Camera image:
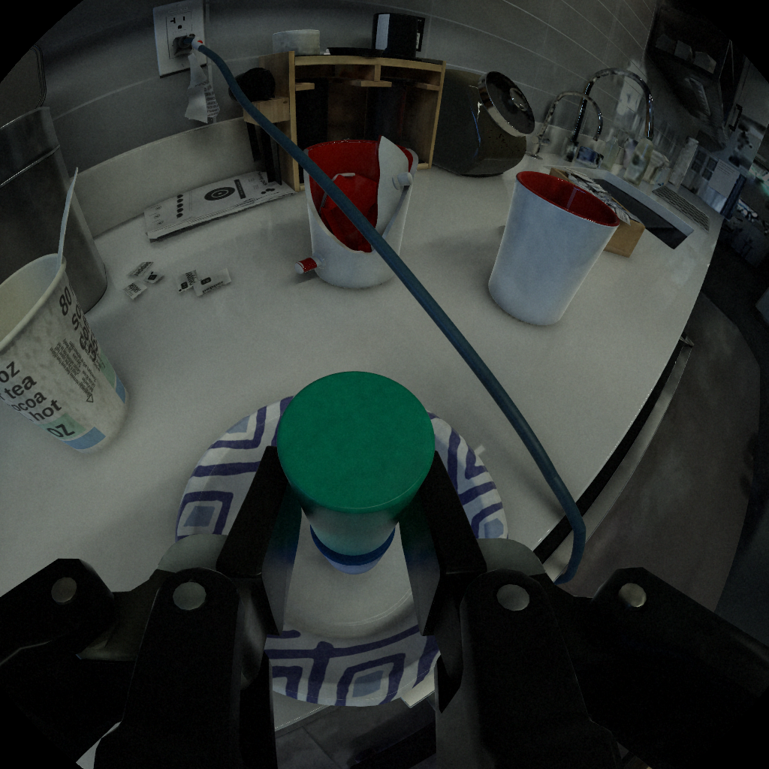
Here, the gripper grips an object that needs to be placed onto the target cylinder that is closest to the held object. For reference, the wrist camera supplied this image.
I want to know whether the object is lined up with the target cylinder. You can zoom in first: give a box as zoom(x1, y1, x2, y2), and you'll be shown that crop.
zoom(210, 370, 450, 610)
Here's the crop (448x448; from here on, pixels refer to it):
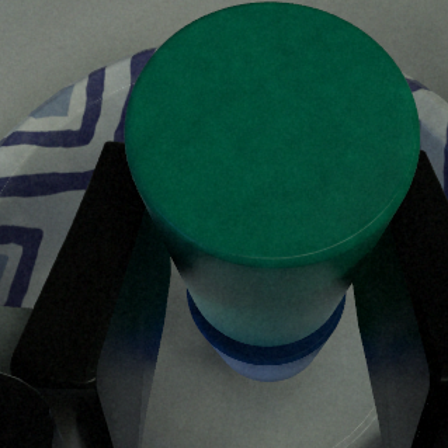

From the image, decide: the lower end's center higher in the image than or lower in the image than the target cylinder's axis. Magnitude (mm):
higher, 2.6 mm

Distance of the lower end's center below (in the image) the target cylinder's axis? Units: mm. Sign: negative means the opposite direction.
-2.6

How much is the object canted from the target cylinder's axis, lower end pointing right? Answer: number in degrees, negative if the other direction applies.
-0.8

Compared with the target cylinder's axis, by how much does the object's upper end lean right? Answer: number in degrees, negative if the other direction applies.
0.8

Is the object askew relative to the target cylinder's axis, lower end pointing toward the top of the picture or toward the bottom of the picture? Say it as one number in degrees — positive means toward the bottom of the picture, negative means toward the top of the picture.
0.0

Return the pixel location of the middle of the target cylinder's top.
x=266, y=286

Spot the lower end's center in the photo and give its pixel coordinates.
x=266, y=270

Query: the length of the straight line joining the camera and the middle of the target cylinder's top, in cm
11.7 cm

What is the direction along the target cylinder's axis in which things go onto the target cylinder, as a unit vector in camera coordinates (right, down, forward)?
[-0.08, 0.58, 0.81]

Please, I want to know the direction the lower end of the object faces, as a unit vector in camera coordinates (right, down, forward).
[-0.10, 0.58, 0.81]

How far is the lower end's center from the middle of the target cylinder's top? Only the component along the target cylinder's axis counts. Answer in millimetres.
Hard to tell when looking along the axis: probably 0 to 8 mm. A look from the side would settle it.

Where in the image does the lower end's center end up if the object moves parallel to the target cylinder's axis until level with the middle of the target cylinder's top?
x=266, y=272
